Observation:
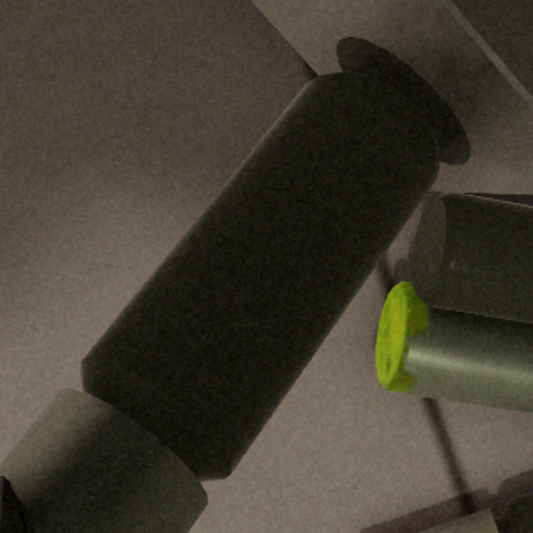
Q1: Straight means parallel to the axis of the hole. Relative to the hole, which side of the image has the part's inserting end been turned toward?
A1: Left
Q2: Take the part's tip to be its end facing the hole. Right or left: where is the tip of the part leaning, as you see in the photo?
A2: left
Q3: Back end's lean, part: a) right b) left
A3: a
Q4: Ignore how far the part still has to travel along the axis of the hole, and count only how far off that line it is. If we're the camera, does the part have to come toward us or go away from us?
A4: toward us
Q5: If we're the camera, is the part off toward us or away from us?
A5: away from us
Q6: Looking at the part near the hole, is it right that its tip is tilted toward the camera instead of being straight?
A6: No
